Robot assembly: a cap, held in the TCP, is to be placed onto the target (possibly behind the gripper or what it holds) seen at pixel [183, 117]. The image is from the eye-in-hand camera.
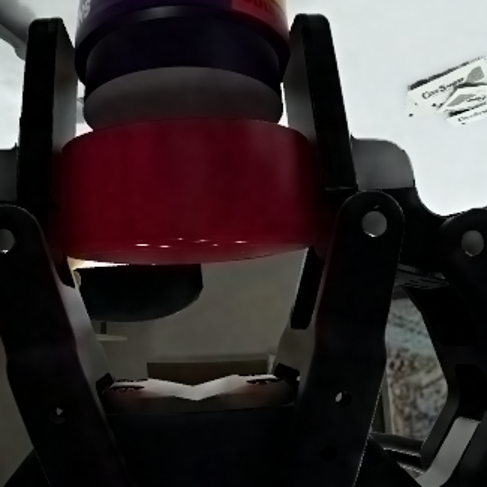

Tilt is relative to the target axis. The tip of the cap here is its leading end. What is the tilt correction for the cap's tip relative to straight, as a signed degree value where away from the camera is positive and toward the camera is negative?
+7°
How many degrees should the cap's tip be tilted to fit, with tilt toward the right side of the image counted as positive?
2°
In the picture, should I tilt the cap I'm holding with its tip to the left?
No
